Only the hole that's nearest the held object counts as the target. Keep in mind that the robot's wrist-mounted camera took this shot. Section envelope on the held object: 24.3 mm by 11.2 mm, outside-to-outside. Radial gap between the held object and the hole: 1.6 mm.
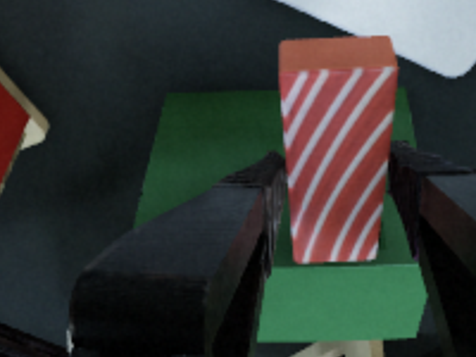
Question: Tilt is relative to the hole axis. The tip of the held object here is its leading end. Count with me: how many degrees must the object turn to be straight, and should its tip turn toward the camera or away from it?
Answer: 1.8 degrees, toward the camera.
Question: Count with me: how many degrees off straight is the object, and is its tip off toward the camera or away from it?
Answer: 1.8 degrees, away from the camera.
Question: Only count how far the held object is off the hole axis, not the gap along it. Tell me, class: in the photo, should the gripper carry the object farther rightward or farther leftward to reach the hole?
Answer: It should carry it farther rightward.
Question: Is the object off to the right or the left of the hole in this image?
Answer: The left
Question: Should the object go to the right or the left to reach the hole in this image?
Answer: The right
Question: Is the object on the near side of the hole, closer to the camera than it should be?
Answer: Yes
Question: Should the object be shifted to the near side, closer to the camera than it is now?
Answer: No
